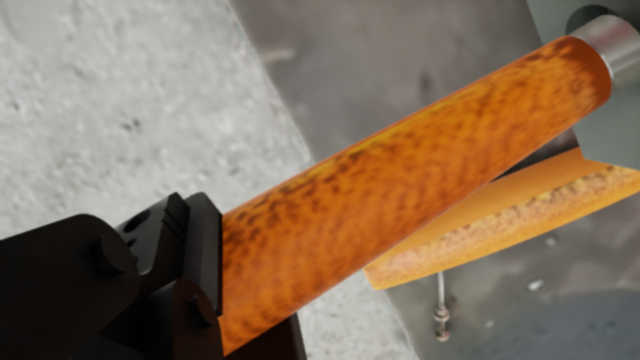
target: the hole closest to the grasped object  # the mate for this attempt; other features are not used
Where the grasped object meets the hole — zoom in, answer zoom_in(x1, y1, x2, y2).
zoom_in(320, 0, 640, 320)
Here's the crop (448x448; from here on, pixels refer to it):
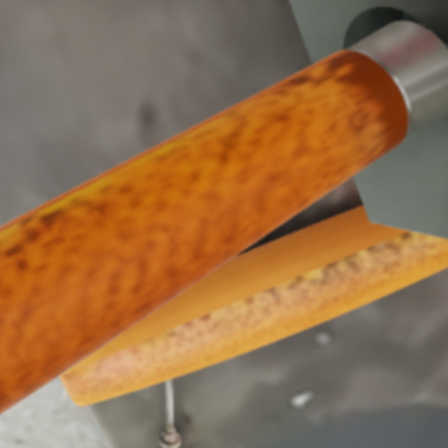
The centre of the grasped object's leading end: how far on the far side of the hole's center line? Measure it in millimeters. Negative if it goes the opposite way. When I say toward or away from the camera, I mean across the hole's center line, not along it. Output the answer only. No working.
-13.2
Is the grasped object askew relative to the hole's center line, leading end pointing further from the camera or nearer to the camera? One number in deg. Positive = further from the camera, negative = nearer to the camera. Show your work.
If it were straight, the grasped object would be seen about 50° from end-on
It's seen about 57° from end-on
Its rear end leans 57 - 50 = 7° further from the camera, so its leading end points nearer to the camera
Answer: -7
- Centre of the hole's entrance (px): (393, 68)
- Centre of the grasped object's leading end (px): (424, 64)
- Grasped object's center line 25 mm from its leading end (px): (291, 142)
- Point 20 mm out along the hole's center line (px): (304, 120)
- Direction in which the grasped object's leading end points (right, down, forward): [0.86, -0.51, -0.04]
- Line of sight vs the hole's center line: 52°
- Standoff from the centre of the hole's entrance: 5.4 mm
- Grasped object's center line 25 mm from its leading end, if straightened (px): (299, 139)
